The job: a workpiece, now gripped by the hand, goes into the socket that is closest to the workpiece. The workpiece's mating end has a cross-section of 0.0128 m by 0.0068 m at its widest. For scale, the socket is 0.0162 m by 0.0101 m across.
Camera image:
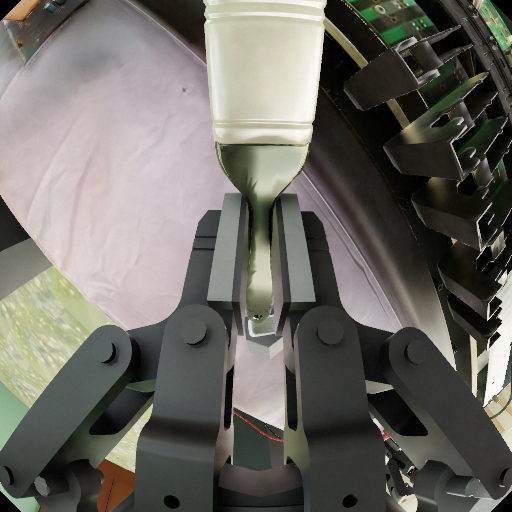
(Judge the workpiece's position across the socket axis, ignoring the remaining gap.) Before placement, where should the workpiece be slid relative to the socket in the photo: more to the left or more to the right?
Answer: It should be slid more to the right.
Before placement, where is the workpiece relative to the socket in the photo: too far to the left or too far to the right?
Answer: It's too far to the left.
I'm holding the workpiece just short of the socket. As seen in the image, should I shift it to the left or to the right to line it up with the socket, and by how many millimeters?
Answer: To the right, 3.8 mm
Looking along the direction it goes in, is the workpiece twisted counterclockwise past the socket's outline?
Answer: No.
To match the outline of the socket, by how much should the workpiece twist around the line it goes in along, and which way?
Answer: Anticlockwise, 7°.
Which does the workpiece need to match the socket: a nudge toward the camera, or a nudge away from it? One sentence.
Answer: It needs a nudge toward the camera.
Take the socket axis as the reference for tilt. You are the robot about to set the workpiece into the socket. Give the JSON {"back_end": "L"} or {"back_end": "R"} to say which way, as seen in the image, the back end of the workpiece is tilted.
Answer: {"back_end": "R"}
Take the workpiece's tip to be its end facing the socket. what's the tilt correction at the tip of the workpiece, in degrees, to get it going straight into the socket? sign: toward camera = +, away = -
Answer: +4°
